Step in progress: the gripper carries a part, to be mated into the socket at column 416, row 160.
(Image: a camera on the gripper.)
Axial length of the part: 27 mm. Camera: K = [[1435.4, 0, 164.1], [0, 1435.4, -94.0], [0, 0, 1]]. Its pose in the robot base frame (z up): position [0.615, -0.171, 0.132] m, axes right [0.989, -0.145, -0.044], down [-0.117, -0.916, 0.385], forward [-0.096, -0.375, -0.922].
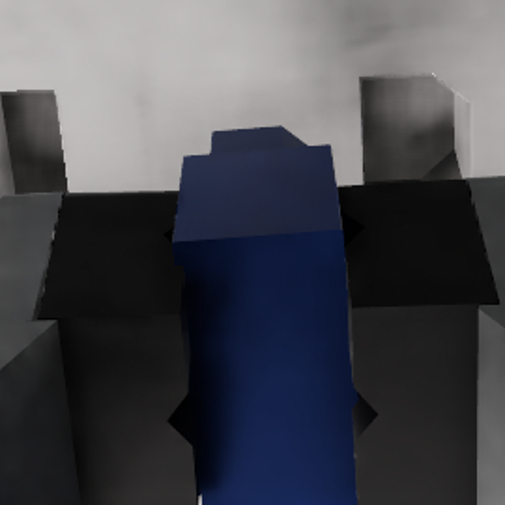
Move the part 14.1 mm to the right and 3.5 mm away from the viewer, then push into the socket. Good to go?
No. Swing the part's rear end 11 degrees away from the viewer, pivoting on its leading end. Then make that move, and guide it straight in.

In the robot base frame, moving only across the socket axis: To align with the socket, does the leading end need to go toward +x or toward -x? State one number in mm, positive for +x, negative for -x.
14.1

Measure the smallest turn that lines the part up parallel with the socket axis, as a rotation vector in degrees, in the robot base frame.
[11, -1, 0]

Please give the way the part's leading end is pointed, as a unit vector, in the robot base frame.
[-0.01, -0.19, -0.98]

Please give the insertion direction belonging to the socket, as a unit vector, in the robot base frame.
[0.00, 0.00, -1.00]
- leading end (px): [268, 216]
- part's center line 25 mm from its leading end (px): [271, 363]
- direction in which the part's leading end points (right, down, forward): [0.06, -0.20, 0.98]
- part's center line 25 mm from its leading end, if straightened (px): [275, 420]
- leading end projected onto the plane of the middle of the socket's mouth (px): [265, 145]
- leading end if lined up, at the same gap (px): [432, 232]
